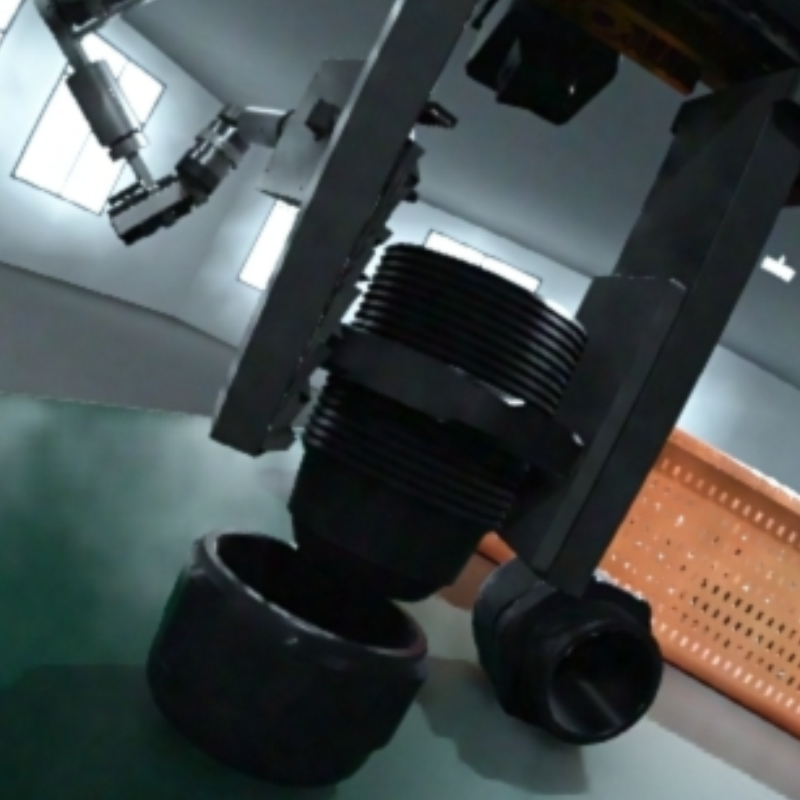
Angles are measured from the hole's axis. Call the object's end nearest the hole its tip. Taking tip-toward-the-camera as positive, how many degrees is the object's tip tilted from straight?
2.8 degrees
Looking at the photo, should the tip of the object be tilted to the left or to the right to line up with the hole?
To the left.
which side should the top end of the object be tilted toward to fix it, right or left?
right
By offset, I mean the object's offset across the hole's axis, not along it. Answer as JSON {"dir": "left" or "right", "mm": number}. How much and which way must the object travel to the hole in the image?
{"dir": "left", "mm": 4.3}
